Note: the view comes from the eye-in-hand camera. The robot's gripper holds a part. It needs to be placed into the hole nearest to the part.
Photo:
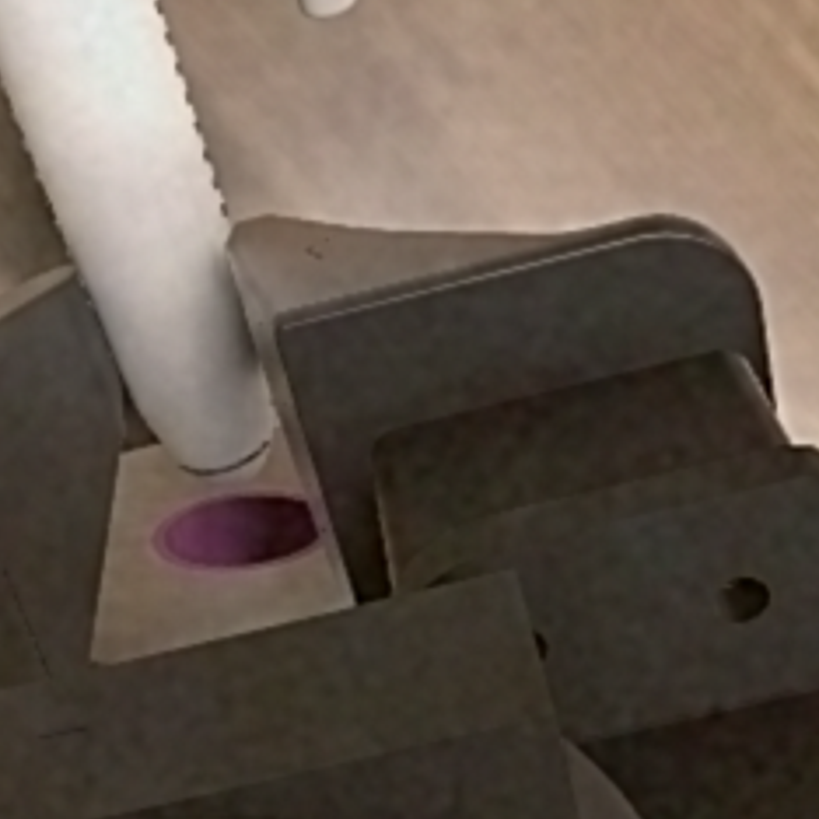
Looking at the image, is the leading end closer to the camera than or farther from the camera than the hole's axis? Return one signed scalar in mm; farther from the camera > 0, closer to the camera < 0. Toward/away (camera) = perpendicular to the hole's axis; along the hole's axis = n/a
4
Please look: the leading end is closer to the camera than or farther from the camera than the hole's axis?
Farther
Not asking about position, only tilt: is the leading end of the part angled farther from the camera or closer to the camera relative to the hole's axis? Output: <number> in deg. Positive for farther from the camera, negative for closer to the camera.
18
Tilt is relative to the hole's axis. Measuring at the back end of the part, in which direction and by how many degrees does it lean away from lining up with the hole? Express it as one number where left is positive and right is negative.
+11°
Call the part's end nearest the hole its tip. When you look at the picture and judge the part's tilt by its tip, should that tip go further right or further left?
The tip should go further left.
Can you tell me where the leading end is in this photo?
(237, 478)
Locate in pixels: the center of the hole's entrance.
(245, 529)
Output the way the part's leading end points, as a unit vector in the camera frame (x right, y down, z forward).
[0.25, 0.77, 0.58]
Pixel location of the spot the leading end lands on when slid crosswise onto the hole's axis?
(241, 494)
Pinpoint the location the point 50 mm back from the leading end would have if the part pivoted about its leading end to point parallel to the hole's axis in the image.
(183, 20)
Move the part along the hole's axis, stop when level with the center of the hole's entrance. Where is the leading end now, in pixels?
(241, 512)
